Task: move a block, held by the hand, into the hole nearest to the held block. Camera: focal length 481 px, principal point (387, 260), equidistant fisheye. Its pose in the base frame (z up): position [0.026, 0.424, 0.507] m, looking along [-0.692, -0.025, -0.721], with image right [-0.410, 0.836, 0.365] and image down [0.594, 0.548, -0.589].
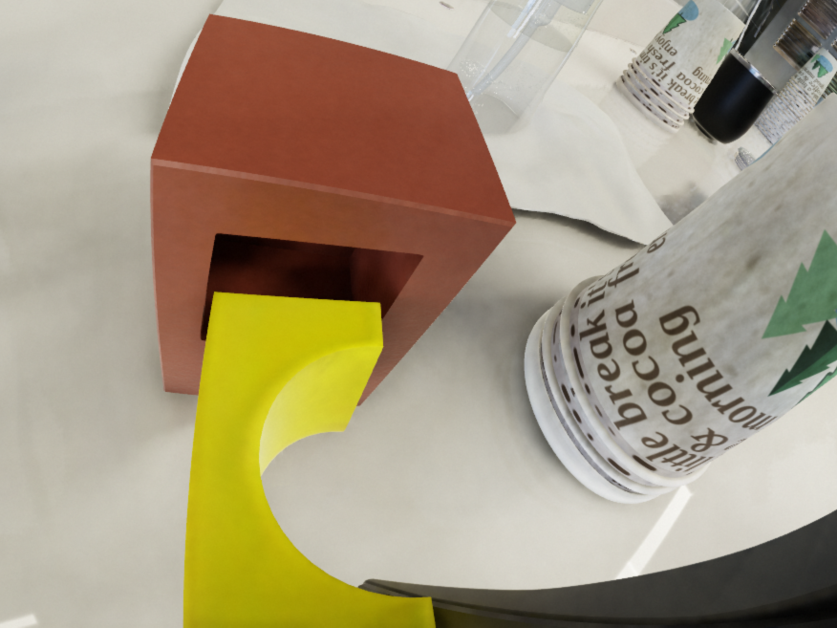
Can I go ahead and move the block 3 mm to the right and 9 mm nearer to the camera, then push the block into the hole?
Not yet. Swing the block's back end 10° further from the camera, pivoting on its leading end. Twist it 2° clockwise, as seen from its back end. Then make that move, and guide it straight in.

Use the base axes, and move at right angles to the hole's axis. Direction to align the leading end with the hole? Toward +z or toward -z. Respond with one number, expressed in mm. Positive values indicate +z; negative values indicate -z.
10

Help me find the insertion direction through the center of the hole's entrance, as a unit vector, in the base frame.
[-0.84, -0.55, 0.00]

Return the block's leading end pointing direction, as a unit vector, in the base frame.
[-0.86, -0.49, -0.16]

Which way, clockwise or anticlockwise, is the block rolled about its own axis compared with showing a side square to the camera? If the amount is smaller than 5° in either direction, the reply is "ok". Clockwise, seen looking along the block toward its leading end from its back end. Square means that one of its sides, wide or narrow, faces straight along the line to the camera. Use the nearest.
Clockwise

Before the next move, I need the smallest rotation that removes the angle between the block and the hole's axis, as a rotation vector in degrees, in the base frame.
[-5, 8, 3]
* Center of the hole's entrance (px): (298, 303)
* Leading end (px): (284, 345)
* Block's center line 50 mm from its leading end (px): (288, 610)
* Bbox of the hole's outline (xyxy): [199, 225, 426, 354]
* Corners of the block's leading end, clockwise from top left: (210, 277), (382, 300), (341, 394), (206, 380)
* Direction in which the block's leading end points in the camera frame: [-0.12, -0.68, 0.72]
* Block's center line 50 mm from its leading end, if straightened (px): (296, 610)
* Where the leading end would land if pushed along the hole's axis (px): (284, 328)
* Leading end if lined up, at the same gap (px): (299, 321)
